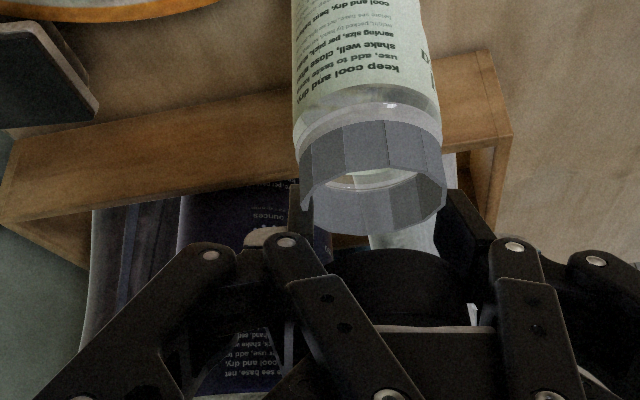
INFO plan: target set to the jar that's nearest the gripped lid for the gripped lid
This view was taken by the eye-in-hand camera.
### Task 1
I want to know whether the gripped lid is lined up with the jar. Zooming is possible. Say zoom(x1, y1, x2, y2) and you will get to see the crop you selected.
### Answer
zoom(150, 90, 460, 400)
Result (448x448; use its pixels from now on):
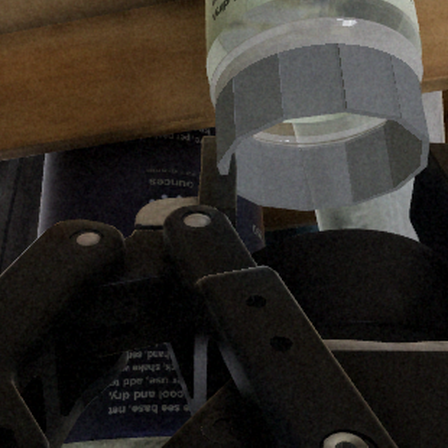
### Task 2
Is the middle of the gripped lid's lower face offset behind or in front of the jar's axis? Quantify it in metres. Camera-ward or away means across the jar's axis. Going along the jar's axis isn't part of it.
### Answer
0.0203 m behind
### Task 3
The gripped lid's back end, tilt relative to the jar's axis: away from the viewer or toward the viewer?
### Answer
Toward
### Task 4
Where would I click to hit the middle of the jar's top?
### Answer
(324, 166)
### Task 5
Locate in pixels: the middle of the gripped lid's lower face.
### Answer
(334, 293)
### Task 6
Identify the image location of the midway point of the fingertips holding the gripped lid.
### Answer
(321, 173)
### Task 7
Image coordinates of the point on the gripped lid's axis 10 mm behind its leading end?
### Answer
(339, 336)
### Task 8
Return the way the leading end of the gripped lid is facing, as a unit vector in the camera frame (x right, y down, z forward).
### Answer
[-0.02, -0.76, 0.65]
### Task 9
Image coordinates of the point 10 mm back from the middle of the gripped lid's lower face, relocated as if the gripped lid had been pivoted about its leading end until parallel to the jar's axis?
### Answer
(339, 340)
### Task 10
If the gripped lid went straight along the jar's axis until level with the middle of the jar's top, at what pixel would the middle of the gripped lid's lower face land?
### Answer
(325, 207)
